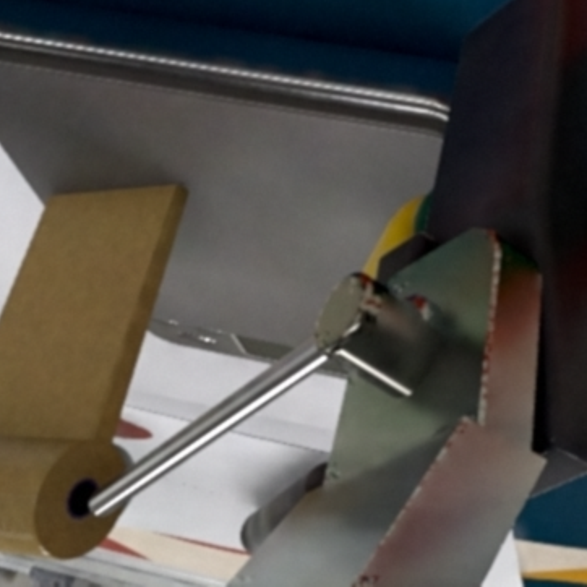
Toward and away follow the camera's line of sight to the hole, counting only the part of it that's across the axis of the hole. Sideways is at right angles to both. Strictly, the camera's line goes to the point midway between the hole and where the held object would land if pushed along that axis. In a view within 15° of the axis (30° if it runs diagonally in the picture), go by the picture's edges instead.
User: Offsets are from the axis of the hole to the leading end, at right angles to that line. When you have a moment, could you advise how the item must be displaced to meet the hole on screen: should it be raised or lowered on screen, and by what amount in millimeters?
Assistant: Raised, 0.6 mm
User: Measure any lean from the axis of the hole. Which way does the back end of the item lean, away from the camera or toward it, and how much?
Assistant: Toward the camera, 16.2 degrees.
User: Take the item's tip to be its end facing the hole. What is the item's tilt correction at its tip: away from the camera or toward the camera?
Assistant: The tip needs 16.2° toward the camera.
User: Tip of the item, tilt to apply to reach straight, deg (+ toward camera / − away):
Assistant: 16.2°
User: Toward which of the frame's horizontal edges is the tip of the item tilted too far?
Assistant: Toward the bottom edge
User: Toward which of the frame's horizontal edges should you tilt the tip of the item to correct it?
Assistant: Toward the top edge
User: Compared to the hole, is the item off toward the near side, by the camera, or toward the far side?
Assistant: Toward the near side, 1.5 mm.
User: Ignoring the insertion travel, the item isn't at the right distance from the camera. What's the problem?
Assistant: It's too close to the camera.
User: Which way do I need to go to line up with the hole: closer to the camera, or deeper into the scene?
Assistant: Deeper into the scene.
